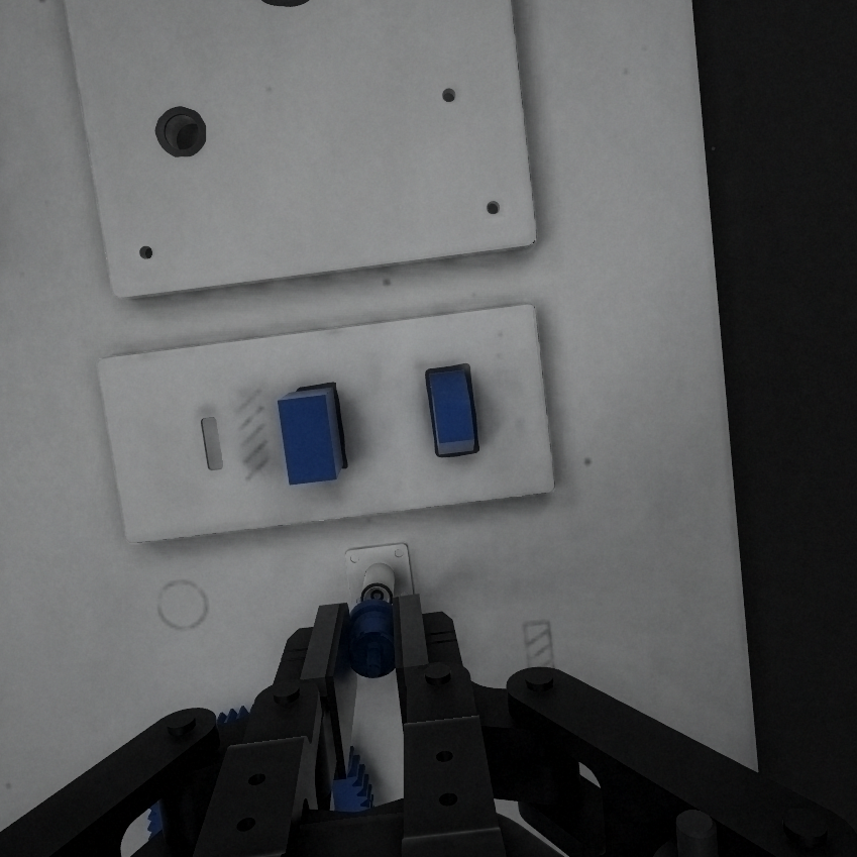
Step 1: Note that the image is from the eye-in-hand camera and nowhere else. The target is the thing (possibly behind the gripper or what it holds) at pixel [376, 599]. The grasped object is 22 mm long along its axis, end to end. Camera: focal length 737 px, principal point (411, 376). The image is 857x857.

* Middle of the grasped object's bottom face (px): (374, 622)
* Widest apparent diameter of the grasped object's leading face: 54 px
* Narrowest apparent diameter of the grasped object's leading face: 49 px
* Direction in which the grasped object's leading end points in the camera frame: [-0.04, -0.18, 0.98]
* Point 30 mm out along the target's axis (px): (369, 654)
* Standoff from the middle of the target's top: 4.2 mm
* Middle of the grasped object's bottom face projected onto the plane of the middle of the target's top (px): (375, 615)
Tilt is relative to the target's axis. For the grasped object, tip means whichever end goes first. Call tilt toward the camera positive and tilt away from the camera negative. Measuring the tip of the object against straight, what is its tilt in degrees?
+5°
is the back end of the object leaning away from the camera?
yes
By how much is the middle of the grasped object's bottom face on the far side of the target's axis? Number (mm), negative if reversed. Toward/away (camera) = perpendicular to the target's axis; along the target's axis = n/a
4.5
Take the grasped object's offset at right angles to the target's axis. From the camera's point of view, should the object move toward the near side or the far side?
Toward the near side.
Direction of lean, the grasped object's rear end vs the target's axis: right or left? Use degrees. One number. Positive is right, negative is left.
3
